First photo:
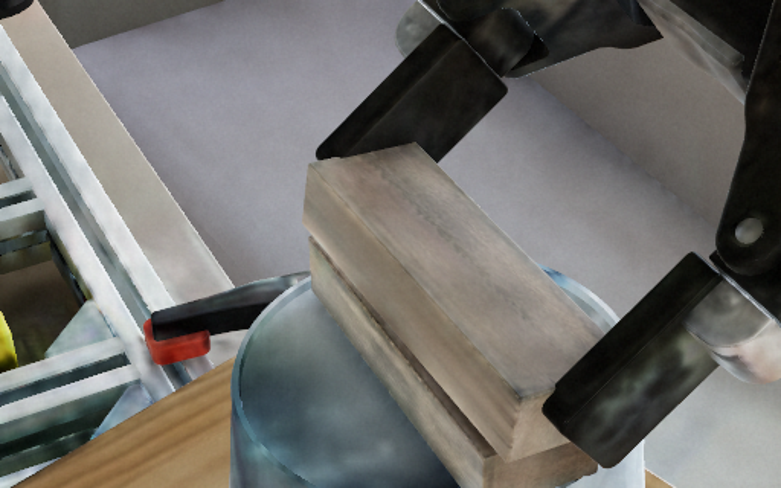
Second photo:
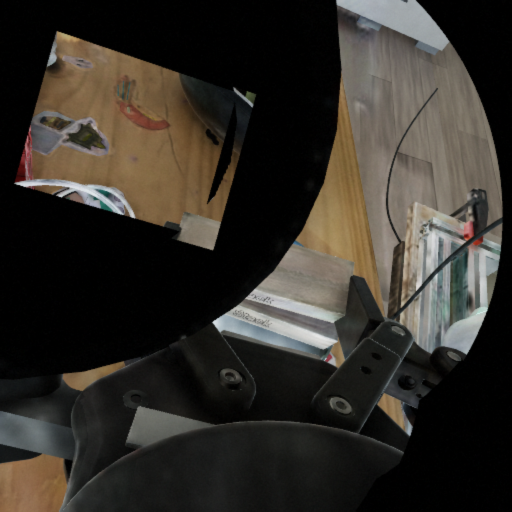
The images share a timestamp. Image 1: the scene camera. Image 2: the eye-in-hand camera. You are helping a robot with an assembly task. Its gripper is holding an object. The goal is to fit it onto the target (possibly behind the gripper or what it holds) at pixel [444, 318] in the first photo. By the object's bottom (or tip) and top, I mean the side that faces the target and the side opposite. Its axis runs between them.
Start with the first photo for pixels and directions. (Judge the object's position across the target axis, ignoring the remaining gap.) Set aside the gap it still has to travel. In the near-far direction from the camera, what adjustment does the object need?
Move it farther from the camera.
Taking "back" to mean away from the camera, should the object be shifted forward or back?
back
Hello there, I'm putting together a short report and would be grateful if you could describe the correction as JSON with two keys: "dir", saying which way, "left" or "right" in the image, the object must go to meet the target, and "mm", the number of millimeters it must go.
{"dir": "left", "mm": 1.2}
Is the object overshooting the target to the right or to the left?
right
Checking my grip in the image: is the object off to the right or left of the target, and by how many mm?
Right, 1.2 mm
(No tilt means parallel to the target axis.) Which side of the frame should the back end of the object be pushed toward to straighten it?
Left
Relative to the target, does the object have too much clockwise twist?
No.
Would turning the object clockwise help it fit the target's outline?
Yes.
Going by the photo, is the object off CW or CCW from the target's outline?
It's off 4° CCW.
